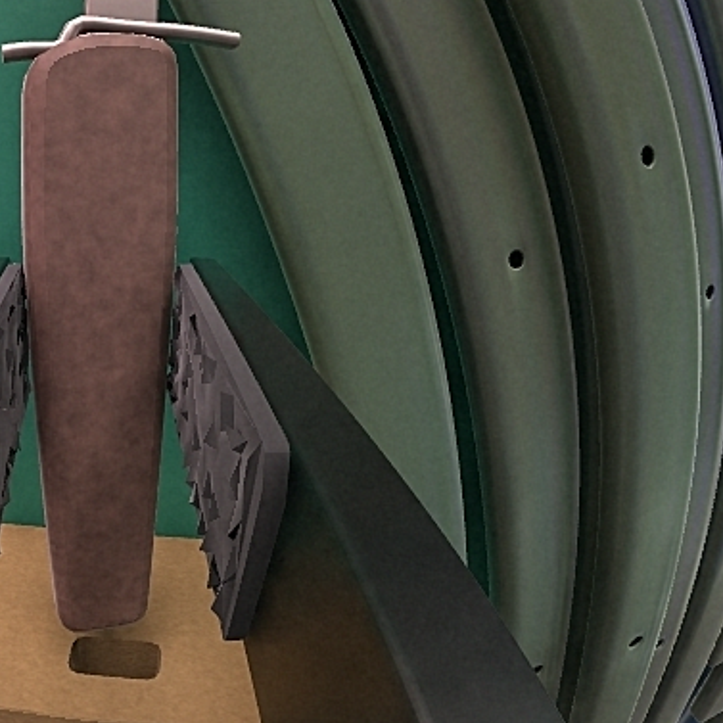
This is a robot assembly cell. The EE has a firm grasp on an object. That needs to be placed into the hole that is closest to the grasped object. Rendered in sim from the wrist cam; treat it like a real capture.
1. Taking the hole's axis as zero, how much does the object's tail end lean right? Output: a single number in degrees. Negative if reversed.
0

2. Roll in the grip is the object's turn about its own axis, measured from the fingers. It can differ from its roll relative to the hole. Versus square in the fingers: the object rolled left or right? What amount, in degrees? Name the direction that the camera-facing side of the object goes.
12° right

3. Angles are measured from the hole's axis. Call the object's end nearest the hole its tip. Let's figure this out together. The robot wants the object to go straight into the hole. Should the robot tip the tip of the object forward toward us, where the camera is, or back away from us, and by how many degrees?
Back away from us, 2 degrees.

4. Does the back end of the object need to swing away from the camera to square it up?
No

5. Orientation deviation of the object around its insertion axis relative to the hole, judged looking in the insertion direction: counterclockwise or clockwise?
counterclockwise

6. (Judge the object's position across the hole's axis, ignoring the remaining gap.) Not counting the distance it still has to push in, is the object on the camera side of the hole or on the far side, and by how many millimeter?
On the far side, 3.1 mm.
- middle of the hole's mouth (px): [115, 657]
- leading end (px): [101, 617]
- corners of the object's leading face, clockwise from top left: [60, 607], [132, 597], [143, 626], [68, 638]
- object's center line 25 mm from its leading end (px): [101, 519]
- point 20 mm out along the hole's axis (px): [115, 591]
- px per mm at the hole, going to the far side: 3.6
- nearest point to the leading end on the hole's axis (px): [115, 628]
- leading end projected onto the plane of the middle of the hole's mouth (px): [102, 647]
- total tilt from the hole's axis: 2°
